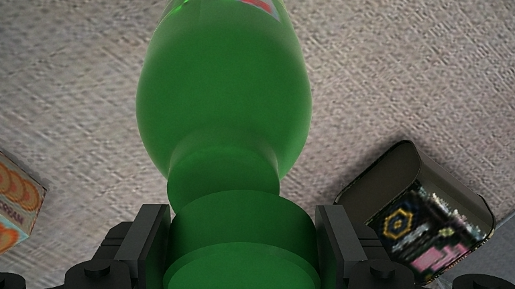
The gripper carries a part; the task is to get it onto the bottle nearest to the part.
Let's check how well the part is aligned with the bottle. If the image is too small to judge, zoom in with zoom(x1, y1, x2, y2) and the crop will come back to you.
zoom(130, 59, 360, 289)
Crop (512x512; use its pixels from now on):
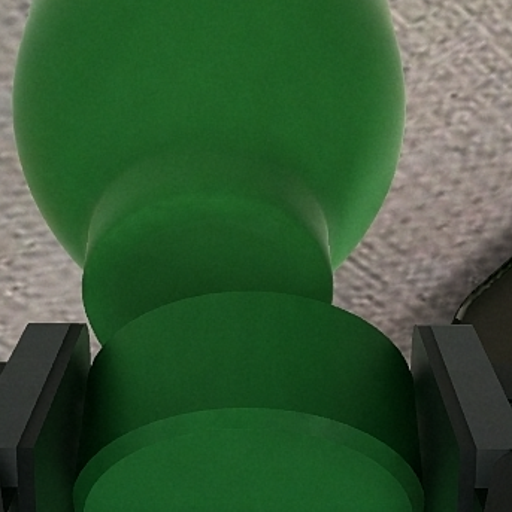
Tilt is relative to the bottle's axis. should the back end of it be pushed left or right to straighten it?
right
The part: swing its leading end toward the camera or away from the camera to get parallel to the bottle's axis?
Away
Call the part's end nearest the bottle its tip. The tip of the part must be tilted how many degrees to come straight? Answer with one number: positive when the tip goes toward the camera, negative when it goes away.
-10.6°
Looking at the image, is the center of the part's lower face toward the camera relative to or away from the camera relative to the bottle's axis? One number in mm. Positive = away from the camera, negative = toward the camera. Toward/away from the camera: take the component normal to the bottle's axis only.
0.1
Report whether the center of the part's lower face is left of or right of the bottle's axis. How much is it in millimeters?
Right, 5.4 mm
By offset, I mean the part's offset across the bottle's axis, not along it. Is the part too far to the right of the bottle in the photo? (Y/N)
Y
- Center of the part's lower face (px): (250, 399)
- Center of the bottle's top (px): (208, 304)
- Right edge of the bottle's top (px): (332, 303)
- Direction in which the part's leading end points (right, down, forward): [0.00, -0.70, 0.72]
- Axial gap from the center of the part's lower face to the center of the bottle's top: 18.5 mm
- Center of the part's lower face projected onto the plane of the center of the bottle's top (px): (248, 305)
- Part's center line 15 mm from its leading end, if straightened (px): (252, 490)
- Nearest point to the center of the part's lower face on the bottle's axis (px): (206, 399)
